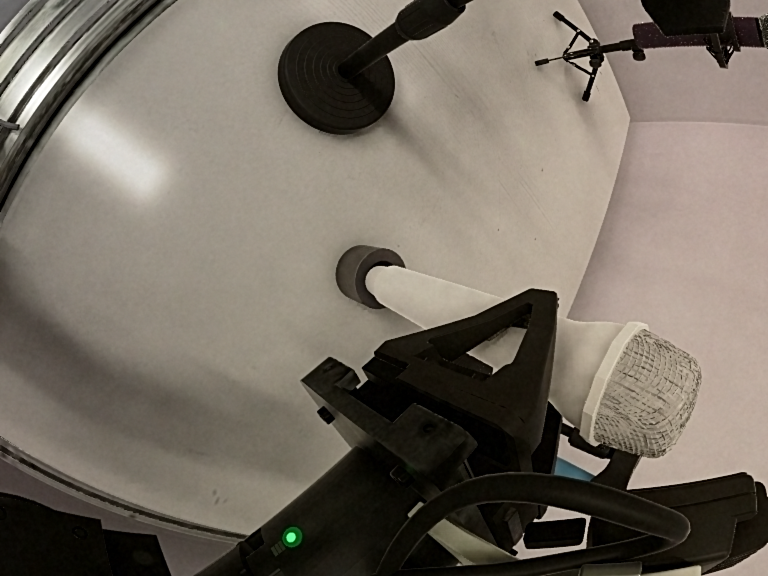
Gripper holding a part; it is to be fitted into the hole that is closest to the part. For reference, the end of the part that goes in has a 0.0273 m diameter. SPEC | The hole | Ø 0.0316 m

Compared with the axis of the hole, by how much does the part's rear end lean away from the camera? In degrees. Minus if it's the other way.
-4
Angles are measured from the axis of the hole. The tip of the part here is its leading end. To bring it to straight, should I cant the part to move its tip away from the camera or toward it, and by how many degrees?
Tip toward the camera, 4°
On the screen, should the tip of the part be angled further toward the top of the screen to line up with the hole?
No
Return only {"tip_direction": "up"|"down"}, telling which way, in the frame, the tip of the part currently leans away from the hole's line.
{"tip_direction": "up"}
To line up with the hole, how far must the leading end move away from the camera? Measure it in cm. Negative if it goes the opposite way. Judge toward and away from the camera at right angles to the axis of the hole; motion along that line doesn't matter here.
0.6
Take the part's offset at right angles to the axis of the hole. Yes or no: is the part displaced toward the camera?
Yes
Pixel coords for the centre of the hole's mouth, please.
(382, 279)
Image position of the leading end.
(378, 280)
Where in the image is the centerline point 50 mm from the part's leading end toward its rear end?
(410, 294)
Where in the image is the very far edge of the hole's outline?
(396, 283)
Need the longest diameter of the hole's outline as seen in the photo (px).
37 px
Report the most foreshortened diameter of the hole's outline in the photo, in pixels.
31 px
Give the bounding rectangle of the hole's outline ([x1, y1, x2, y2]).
[365, 260, 397, 297]
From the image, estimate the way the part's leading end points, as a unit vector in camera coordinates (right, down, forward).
[-0.47, -0.21, 0.86]
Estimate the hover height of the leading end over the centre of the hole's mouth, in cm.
0.4 cm
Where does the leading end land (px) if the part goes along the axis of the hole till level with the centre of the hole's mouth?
(375, 279)
